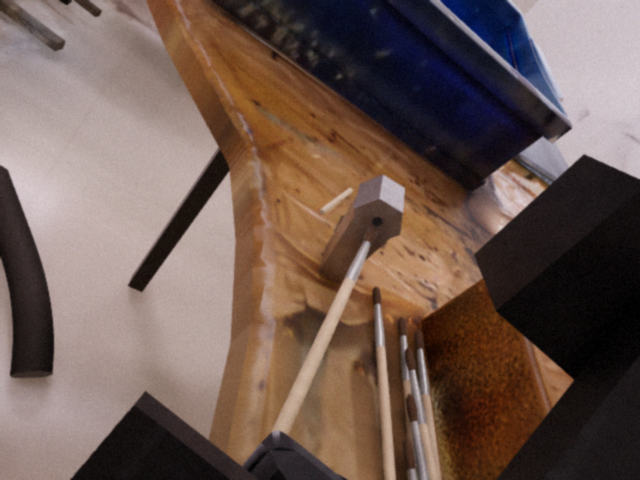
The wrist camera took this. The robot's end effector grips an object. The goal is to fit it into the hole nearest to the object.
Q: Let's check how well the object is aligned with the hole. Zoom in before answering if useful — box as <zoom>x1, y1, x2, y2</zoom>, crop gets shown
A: <zoom>320, 200, 420, 300</zoom>
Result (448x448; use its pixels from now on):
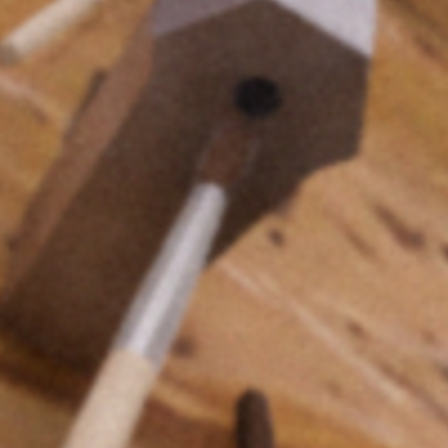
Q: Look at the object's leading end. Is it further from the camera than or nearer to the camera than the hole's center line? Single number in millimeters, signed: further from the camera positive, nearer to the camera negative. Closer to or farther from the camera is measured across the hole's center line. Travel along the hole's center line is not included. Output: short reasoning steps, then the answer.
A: Leading end at (244, 120), hole at (256, 97)
Gap along the axis ≈ 2.7 mm
Pushed straight in, it lands at (246, 109)
Its miss has a component of 13.0 px further from the camera
Scale that way ≈ 6.12 px/mm
Offset = 13.0 / 6.12 = 2.1 mm
=> 2.1
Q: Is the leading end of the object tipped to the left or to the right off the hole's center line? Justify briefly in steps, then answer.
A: Leading end at (244, 120)
50 mm back along its center line: (138, 353)
If it were straight, that would be at (206, 367)
The difference has a component of 69.2 px to the left
At about 8.66 px/mm, that's 69.2 / 8.66 = 8.0 mm
Its rear end leans asin(8.0 / 50) = 9° that way, so its leading end points to the right
=> Right
